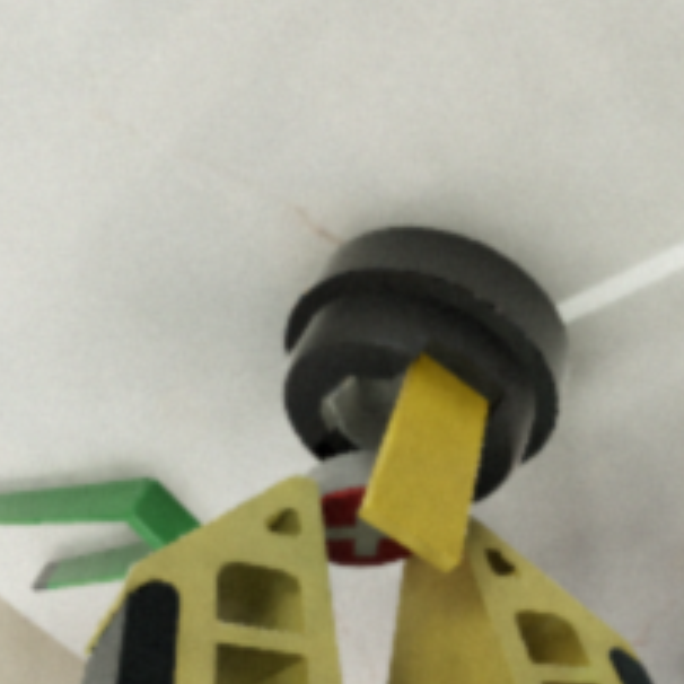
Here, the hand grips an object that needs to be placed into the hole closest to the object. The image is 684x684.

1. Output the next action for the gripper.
Tilt the object's back end 24° left and 8° away from the camera, pivoting on its leading end. Then guide it straight in.
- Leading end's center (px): (363, 492)
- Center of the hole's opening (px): (387, 439)
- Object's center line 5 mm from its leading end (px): (365, 517)
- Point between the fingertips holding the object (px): (369, 499)
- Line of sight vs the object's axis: 54°
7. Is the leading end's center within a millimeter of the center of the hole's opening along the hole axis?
No
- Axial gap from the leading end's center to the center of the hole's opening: 11.4 mm
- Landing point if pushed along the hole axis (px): (387, 441)
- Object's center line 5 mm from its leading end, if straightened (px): (352, 516)
